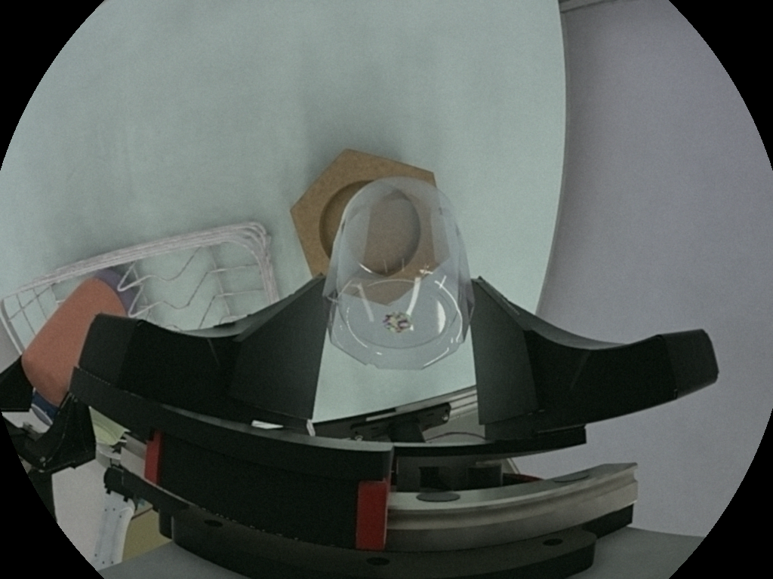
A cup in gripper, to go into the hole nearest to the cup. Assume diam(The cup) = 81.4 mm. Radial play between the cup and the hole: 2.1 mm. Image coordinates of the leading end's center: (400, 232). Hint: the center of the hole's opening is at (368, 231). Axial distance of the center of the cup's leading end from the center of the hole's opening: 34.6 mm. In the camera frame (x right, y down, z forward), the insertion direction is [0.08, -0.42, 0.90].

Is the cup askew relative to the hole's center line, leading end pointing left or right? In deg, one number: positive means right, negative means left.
-1

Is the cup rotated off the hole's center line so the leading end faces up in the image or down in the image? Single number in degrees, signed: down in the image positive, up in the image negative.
-13

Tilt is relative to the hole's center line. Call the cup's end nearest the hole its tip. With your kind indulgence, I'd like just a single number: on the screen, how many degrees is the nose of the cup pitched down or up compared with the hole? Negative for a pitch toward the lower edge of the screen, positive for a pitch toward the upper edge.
+13°

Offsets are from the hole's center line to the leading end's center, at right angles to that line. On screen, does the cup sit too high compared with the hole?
Yes

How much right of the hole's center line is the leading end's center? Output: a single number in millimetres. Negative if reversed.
27

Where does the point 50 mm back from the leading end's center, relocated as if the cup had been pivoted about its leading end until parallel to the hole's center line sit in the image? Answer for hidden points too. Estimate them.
(396, 254)

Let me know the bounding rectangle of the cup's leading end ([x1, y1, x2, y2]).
[341, 175, 458, 280]

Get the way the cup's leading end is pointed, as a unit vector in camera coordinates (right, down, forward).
[0.06, -0.61, 0.79]

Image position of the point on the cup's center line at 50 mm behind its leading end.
(398, 273)

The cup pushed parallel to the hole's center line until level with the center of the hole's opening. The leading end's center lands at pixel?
(401, 222)
